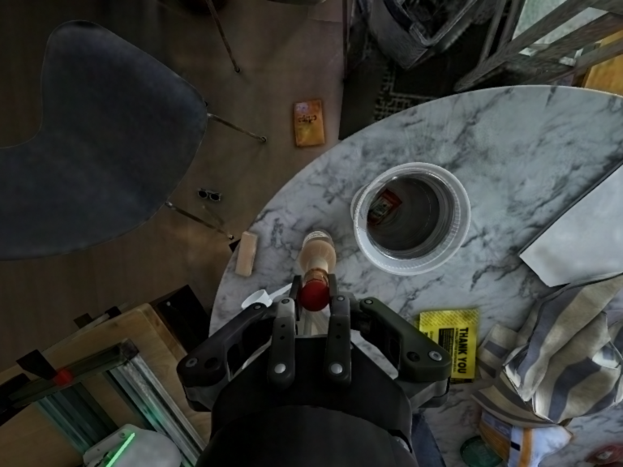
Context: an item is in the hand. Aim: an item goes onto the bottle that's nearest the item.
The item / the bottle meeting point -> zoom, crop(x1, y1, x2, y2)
crop(260, 260, 360, 360)
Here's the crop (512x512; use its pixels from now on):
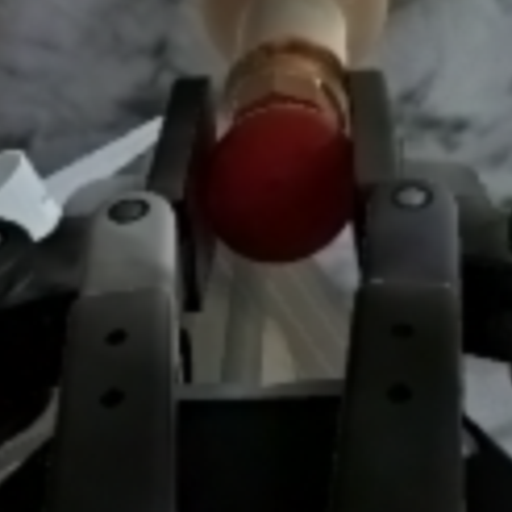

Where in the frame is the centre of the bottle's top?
(280, 145)

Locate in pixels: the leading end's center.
(282, 177)

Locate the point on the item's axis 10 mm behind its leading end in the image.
(277, 184)

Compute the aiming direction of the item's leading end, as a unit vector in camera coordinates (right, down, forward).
[0.10, 0.16, 0.98]

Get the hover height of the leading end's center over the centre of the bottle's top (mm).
13 mm

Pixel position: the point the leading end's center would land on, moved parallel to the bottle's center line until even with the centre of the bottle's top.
(284, 140)

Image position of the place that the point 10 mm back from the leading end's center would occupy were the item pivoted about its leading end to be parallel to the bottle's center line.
(280, 208)

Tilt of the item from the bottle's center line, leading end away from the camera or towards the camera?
away

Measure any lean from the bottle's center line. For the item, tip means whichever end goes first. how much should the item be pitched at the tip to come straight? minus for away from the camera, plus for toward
+22°

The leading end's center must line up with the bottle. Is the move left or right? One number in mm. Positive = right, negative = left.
-1

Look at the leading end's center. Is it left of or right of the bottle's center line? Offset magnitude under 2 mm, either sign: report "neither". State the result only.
neither

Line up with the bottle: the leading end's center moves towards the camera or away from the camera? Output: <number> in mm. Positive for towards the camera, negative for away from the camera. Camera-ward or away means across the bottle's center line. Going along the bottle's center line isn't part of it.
-1

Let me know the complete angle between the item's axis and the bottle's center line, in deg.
22°
